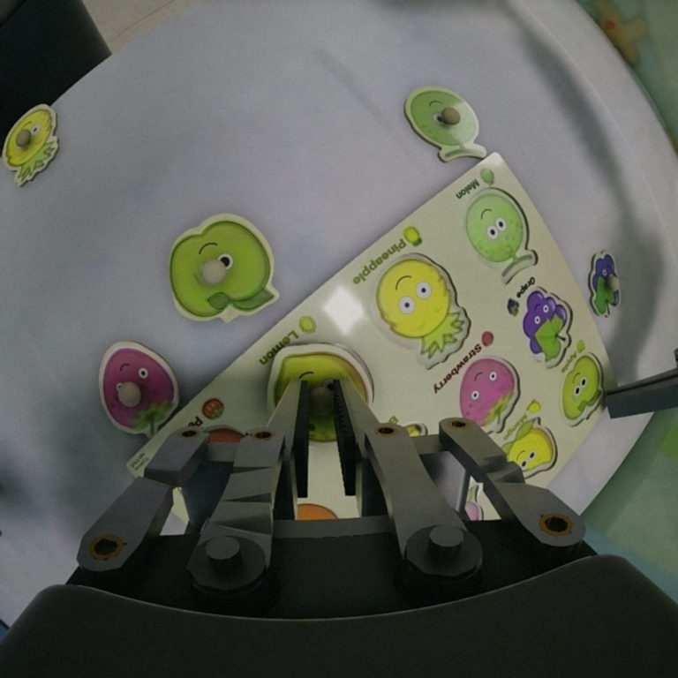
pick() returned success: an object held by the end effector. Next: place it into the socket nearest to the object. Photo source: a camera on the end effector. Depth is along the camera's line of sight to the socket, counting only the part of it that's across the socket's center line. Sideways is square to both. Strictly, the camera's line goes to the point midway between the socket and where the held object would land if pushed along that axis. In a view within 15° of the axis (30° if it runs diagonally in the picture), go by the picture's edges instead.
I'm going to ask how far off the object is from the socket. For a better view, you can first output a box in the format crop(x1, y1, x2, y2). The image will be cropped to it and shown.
crop(210, 300, 430, 520)
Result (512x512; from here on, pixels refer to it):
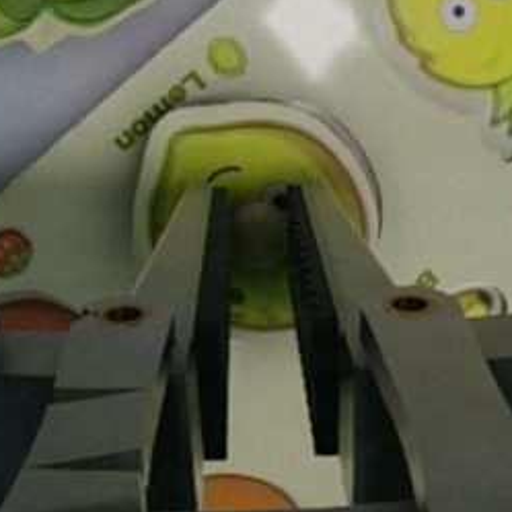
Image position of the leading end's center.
(256, 223)
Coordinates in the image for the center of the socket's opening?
(272, 217)
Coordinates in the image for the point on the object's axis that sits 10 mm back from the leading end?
(257, 237)
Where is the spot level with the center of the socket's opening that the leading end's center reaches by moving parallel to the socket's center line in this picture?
(248, 209)
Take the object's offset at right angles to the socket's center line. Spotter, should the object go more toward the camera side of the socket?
No
